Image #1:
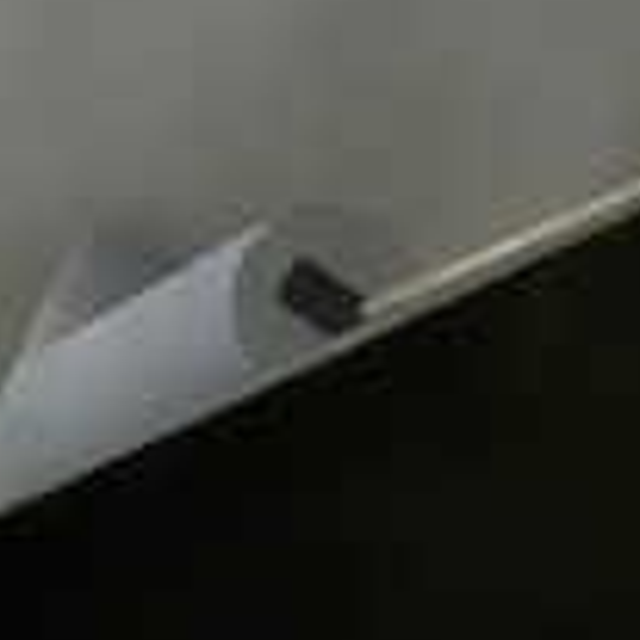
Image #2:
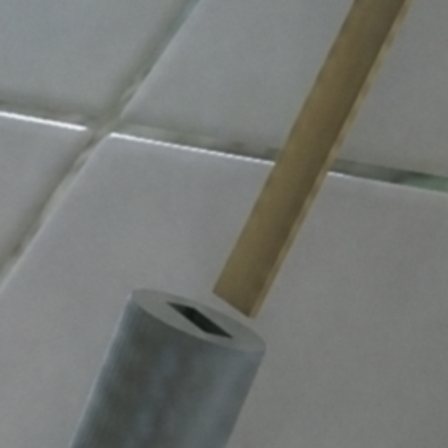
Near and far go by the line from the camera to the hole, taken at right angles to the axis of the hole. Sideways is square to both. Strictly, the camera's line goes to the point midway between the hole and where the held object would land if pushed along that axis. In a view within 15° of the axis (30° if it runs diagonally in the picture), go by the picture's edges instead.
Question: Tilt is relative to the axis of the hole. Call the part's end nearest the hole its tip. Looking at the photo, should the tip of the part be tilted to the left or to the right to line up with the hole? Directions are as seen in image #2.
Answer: To the right.
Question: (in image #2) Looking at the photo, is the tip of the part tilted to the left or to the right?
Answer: To the left.
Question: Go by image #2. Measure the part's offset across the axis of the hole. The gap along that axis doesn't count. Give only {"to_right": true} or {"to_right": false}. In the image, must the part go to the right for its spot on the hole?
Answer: {"to_right": false}
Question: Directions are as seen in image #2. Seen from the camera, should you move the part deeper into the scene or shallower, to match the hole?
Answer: Deeper
